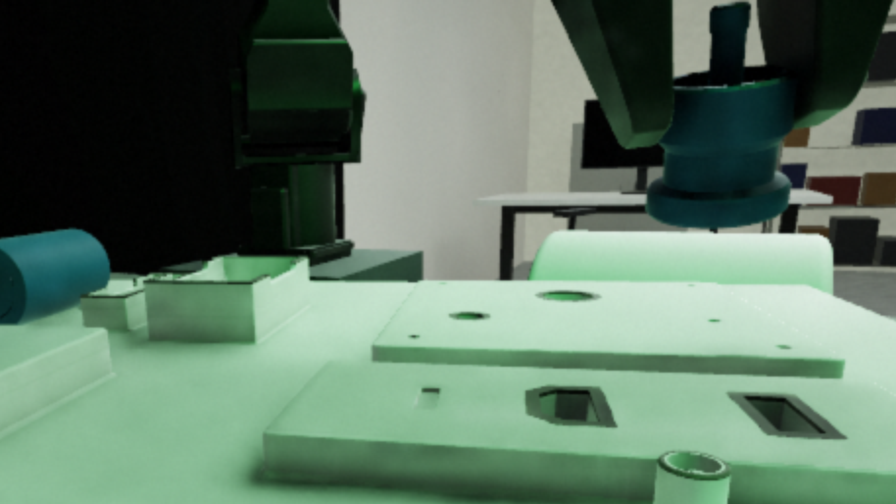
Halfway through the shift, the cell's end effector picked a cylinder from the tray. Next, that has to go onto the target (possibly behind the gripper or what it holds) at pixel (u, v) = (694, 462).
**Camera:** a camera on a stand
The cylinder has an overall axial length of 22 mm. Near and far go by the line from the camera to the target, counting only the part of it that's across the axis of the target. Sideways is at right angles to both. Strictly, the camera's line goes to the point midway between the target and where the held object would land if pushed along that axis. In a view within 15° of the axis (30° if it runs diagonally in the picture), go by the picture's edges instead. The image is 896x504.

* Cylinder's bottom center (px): (713, 210)
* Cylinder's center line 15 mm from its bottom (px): (725, 76)
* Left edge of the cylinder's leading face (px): (645, 211)
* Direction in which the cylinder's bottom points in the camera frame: [0.16, 0.88, 0.45]
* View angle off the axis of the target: 68°
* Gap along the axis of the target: 31 mm
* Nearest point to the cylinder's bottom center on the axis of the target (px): (722, 210)
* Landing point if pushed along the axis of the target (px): (686, 456)
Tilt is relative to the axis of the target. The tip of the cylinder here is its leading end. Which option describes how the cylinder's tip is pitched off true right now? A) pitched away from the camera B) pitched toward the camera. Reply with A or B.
A
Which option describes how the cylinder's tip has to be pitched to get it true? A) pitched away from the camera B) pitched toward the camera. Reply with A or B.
B
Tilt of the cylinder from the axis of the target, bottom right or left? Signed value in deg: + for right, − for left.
1
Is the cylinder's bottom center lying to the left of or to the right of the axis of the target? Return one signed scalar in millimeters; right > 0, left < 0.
-1
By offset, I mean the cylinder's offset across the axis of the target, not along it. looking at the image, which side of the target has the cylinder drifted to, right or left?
left
